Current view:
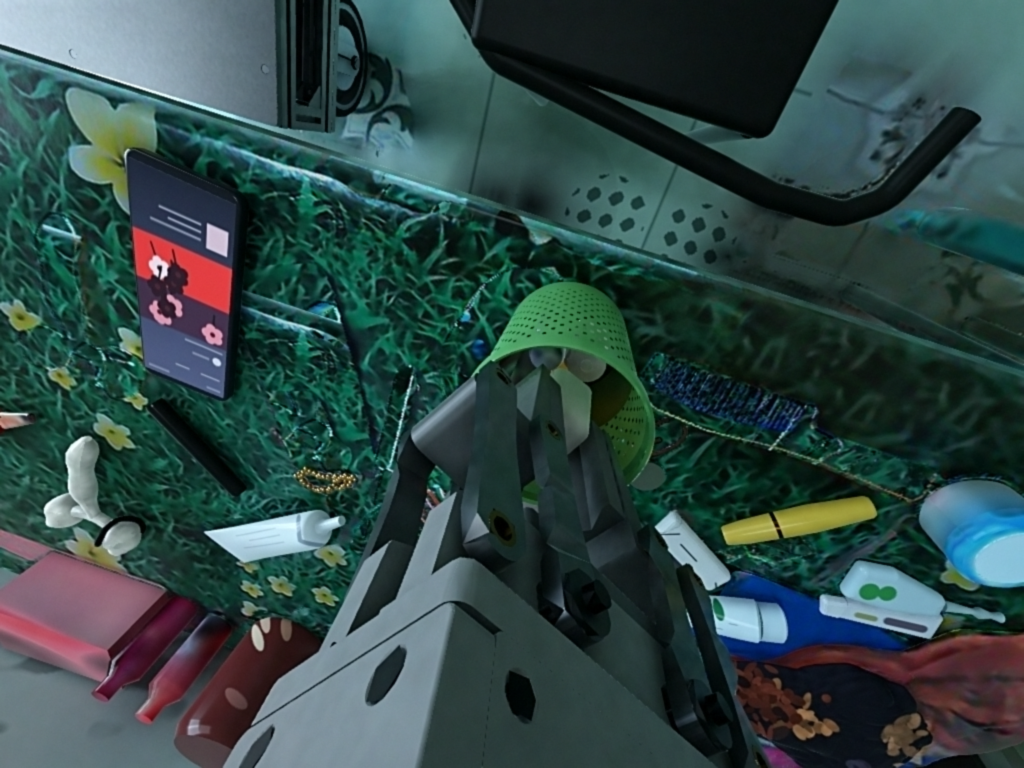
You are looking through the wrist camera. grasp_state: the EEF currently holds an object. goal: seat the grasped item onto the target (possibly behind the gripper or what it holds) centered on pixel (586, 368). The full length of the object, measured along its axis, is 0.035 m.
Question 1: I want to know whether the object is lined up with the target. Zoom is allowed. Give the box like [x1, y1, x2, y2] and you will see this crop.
[500, 340, 600, 440]
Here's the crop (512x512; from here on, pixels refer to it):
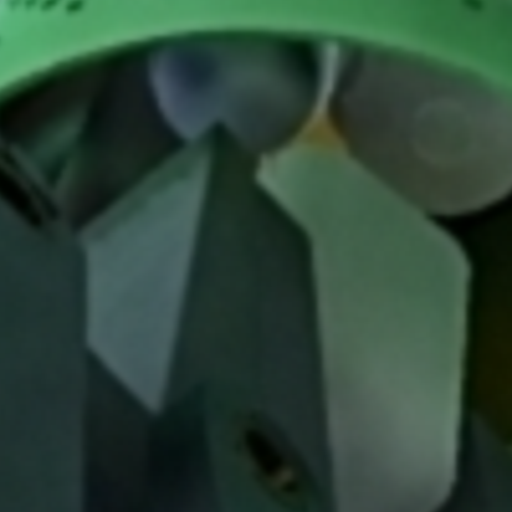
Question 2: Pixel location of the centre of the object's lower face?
(327, 266)
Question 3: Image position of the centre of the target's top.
(442, 147)
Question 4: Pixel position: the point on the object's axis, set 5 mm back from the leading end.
(322, 293)
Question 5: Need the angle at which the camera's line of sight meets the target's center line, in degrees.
25
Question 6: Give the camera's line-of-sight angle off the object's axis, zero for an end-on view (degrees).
30
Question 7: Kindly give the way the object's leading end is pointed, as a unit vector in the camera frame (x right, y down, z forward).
[0.19, -0.47, 0.86]
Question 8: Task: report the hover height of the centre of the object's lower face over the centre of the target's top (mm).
28.4
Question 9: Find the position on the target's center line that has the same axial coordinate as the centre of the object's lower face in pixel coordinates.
(437, 282)
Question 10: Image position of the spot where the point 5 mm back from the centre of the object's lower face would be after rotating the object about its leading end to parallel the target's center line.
(323, 293)
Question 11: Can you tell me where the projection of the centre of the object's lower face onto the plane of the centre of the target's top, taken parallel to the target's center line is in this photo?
(344, 133)
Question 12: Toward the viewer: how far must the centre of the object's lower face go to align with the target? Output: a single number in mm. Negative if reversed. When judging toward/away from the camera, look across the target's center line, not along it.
-0.7
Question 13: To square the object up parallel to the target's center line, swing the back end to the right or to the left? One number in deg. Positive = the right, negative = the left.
1
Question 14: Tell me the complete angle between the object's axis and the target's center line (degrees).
1
